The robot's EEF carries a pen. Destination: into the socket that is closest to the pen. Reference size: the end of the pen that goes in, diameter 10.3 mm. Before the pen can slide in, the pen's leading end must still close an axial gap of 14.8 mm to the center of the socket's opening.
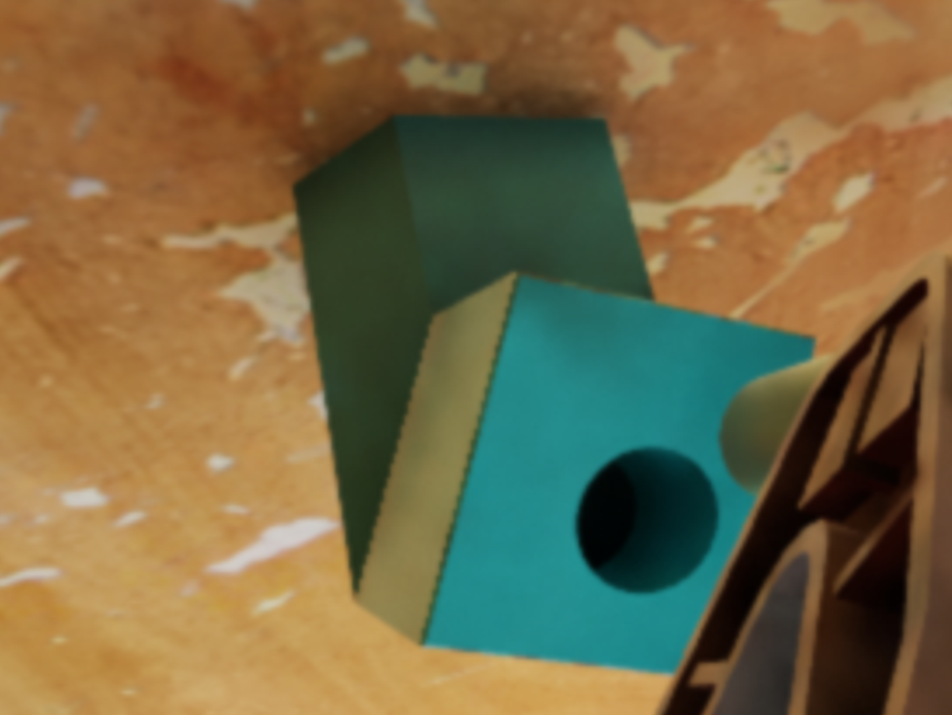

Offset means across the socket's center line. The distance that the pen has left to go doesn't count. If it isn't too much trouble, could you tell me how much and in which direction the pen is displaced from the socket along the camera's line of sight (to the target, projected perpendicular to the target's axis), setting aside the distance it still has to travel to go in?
5 mm away from the camera

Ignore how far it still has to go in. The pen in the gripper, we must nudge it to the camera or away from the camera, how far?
To the camera, 5 mm.

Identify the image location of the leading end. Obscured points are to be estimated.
x=774, y=437

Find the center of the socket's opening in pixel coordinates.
x=648, y=519

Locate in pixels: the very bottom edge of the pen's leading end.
x=771, y=501

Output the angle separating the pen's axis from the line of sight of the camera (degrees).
20°

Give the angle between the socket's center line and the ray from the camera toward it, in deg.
15°

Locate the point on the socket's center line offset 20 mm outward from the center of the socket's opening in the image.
x=722, y=527

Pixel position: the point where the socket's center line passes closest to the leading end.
x=701, y=525

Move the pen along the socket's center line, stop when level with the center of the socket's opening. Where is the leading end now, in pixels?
x=716, y=440
